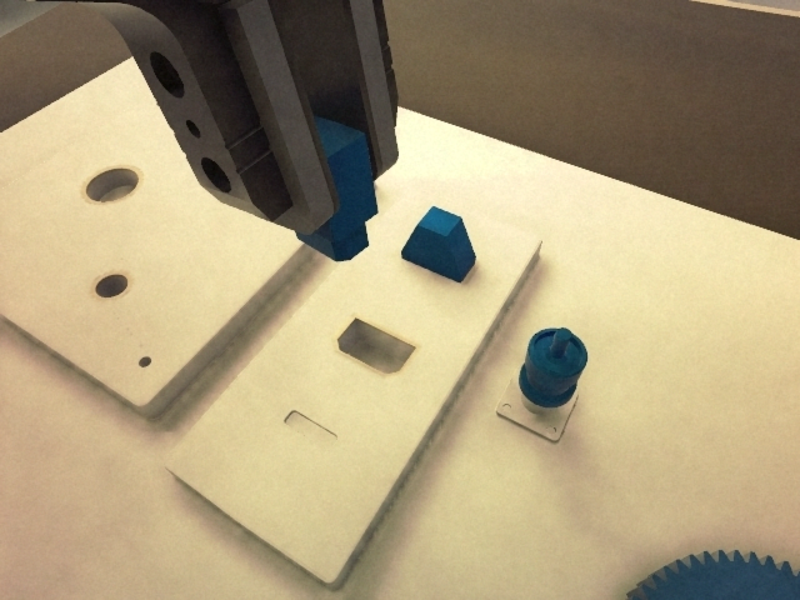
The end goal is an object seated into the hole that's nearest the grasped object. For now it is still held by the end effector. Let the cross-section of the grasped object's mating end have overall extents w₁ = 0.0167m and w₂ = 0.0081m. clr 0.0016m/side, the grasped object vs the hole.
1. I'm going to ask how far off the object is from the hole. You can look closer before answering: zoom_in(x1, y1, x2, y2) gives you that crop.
zoom_in(220, 180, 480, 440)
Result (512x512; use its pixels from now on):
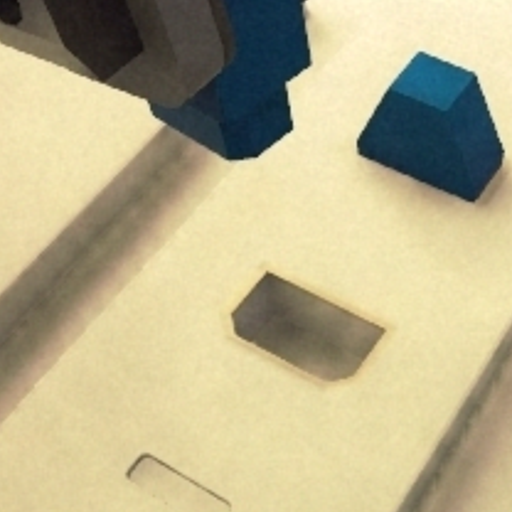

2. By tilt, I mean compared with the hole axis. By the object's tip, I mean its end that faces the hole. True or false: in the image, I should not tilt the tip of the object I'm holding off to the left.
False

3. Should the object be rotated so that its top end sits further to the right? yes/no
yes

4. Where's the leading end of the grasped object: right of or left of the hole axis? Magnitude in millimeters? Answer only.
6.7 mm left

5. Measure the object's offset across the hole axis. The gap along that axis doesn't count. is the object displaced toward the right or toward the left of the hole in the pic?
toward the left

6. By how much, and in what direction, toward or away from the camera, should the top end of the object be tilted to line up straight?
6° toward the camera

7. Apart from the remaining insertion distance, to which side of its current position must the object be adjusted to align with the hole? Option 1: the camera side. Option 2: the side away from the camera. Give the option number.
1

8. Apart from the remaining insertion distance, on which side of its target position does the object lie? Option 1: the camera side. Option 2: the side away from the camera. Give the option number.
2

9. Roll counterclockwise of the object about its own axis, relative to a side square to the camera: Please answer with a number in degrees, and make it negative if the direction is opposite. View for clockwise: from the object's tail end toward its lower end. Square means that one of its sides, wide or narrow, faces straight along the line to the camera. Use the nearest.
+33

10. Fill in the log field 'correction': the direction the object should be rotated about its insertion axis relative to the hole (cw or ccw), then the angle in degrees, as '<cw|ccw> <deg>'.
ccw 11

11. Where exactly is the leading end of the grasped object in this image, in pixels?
(216, 118)

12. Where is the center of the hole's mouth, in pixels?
(303, 328)

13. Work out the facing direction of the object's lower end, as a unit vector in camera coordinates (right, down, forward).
[0.10, 0.67, 0.73]

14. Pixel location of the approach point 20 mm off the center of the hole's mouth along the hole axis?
(293, 241)

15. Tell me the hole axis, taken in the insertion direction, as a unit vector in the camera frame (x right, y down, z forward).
[0.02, 0.61, 0.79]

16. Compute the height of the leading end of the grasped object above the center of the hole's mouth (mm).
40.3

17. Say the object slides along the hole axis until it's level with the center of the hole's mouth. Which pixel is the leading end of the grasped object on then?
(253, 319)

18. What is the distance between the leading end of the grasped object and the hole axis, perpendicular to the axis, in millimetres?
7.3
